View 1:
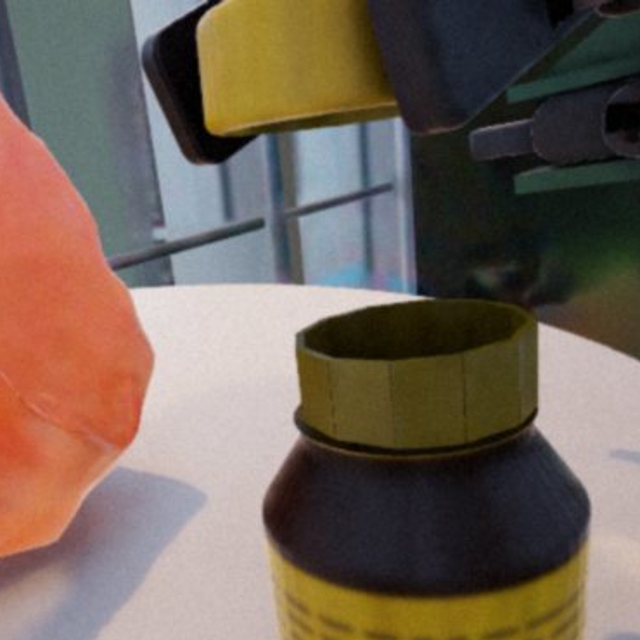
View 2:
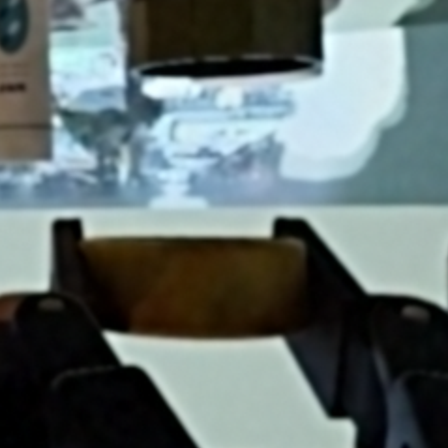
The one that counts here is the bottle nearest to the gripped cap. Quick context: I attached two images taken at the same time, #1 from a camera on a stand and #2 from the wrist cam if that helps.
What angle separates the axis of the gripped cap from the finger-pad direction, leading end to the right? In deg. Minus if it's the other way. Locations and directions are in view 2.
0

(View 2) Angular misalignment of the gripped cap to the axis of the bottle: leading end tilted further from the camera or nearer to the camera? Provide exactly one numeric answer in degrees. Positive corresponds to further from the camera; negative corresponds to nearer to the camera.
+4
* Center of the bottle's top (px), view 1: (408, 326)
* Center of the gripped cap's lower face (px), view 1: (346, 120)
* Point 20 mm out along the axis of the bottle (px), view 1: (401, 195)
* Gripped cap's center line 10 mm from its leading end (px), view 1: (342, 47)
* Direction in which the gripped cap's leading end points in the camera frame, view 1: [0.13, 0.95, 0.28]
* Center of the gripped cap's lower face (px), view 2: (186, 236)
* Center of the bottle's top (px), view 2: (224, 70)
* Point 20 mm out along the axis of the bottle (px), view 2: (229, 175)
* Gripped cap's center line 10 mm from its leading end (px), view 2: (188, 290)
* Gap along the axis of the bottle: 31.4 mm
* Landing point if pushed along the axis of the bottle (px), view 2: (179, 72)
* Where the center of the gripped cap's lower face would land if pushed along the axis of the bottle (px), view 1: (361, 324)
